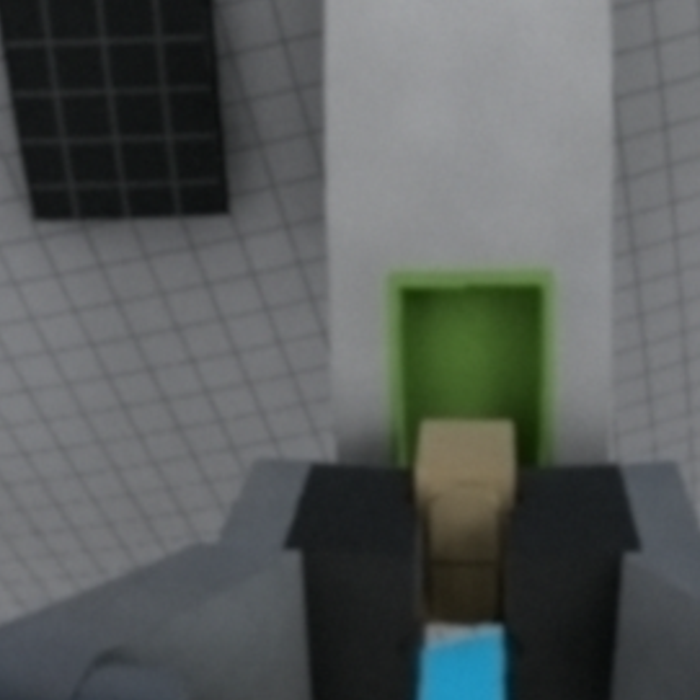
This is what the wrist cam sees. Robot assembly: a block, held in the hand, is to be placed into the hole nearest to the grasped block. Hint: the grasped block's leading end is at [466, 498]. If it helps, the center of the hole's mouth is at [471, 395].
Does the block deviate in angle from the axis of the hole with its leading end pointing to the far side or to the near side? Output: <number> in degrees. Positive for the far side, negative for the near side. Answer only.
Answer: -4.5
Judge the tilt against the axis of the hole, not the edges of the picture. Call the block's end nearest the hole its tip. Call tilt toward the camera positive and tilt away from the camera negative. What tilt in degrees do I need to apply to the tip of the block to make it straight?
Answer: -4.5°
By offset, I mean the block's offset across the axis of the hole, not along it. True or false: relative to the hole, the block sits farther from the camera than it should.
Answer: True
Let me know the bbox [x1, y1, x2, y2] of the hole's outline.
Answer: [396, 283, 544, 498]
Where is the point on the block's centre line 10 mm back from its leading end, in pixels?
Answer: [464, 553]
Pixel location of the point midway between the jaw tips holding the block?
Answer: [466, 525]
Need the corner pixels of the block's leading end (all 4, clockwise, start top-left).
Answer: [422, 419], [512, 420], [508, 570], [422, 569]
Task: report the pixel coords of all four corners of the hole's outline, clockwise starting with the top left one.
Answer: [396, 285], [544, 283], [544, 496], [400, 498]
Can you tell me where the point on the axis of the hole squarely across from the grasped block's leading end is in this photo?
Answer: [471, 419]
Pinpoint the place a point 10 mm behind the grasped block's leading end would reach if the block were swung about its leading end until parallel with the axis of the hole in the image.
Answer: [466, 545]
